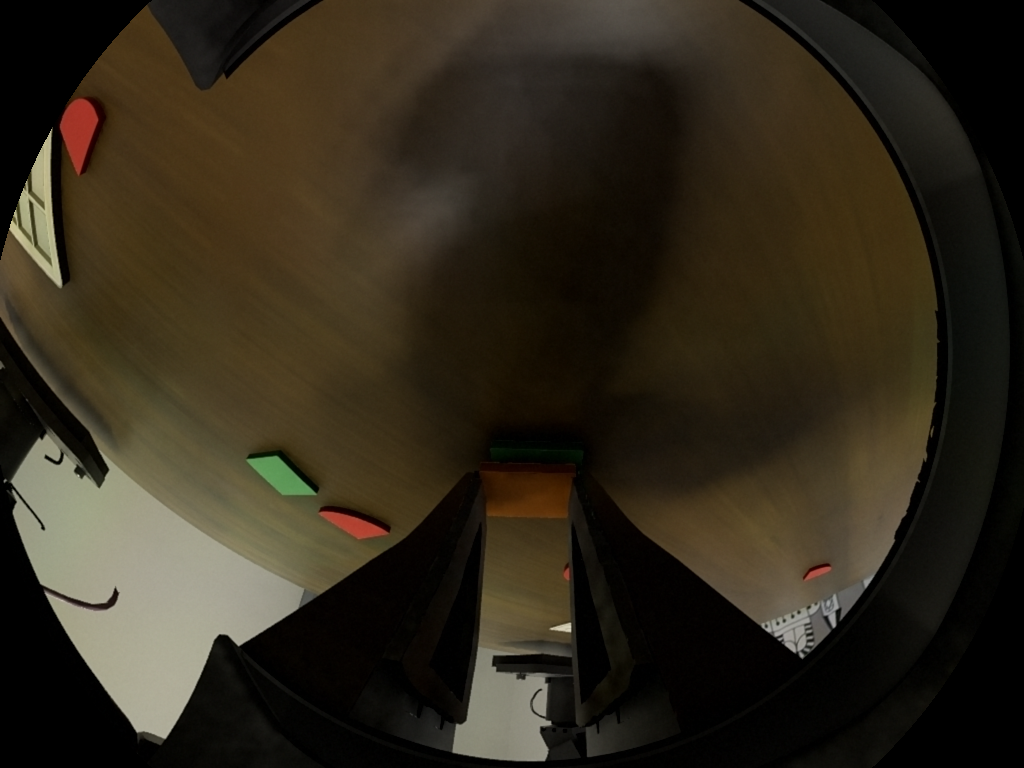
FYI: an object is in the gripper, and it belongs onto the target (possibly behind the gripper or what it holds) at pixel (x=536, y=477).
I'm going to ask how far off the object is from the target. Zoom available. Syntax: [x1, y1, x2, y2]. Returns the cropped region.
[410, 370, 610, 570]
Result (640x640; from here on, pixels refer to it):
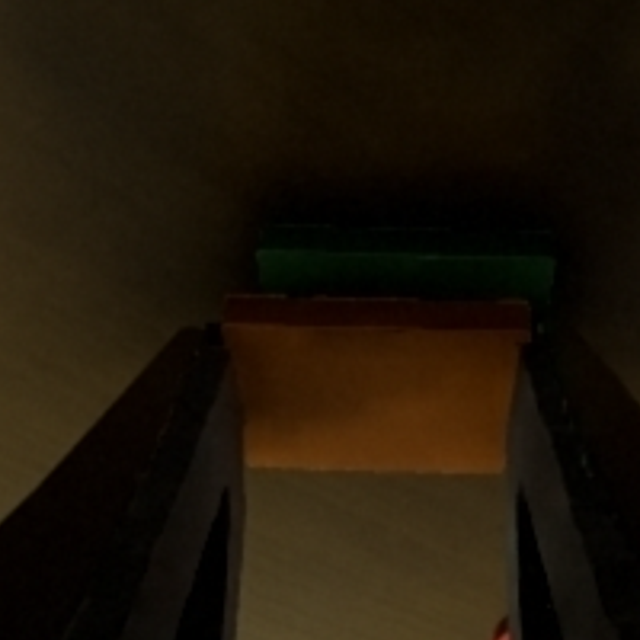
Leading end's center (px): (376, 376)
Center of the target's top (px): (405, 342)
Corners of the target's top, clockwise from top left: (254, 251), (557, 259), (531, 415), (278, 407)
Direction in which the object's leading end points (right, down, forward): [0.06, -0.67, 0.74]
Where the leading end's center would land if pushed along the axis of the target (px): (378, 346)
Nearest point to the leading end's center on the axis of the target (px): (403, 372)
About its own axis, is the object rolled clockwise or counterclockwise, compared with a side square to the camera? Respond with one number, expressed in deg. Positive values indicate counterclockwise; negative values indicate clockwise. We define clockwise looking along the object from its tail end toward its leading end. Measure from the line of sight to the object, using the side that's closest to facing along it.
1
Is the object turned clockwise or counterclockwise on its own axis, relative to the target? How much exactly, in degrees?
Clockwise, 1°
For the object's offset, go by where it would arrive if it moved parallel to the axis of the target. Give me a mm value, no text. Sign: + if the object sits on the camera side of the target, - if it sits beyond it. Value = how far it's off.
-1.0
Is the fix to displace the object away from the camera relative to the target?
No
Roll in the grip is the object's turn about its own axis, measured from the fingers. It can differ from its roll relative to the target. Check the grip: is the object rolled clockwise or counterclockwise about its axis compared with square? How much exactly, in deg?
0°
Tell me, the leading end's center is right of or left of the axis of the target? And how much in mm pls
Left, 2.4 mm
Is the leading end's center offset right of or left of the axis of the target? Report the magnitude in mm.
Left, 2.4 mm
